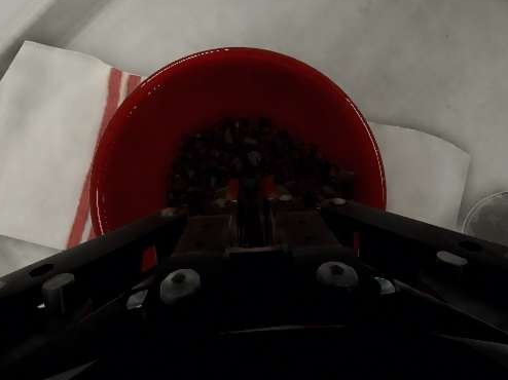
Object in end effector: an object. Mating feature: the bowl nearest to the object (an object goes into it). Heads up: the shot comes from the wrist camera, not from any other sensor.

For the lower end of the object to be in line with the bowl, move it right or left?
Left

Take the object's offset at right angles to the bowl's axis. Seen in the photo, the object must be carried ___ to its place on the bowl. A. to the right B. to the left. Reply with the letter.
B

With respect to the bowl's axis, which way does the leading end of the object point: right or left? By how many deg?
Hard to tell from this view: probably between 13.0 degrees left and 19.0 degrees right. I'd look again from closer, or from another side.

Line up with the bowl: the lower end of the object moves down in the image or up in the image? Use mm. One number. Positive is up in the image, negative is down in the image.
-5.8

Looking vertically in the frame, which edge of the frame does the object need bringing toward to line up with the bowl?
The bottom edge

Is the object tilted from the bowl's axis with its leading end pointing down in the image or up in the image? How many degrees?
Can't tell exactly from this view: somewhere between 4.0 degrees down and 36.0 degrees down. I'd look again from closer, or from another side.

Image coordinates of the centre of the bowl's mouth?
(236, 196)

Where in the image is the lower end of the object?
(250, 186)

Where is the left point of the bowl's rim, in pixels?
(100, 196)

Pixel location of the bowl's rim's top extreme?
(236, 60)

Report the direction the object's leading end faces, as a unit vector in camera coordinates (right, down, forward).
[-0.01, 0.20, 0.98]

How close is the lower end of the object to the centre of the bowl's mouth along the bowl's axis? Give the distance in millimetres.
Unclear when looking along the axis: about 0 to 9 mm. A side view would settle it.

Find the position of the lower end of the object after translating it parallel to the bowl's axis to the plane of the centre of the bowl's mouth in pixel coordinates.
(250, 186)

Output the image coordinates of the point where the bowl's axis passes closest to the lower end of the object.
(236, 197)
